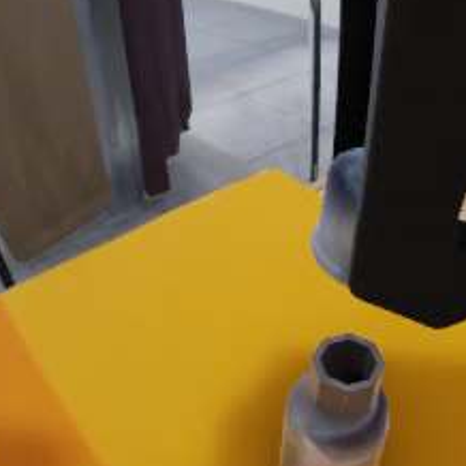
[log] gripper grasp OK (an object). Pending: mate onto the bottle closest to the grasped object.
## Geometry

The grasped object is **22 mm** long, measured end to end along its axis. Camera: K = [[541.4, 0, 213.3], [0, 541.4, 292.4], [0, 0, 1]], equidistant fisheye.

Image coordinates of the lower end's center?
x=370, y=252

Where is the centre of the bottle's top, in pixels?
x=348, y=361

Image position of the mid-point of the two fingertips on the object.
x=383, y=254

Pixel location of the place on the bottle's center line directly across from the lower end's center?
x=367, y=254

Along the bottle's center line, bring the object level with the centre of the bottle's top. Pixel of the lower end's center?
x=350, y=359

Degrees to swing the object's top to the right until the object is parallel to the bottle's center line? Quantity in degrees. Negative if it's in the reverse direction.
-5

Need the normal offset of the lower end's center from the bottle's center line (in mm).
0.6
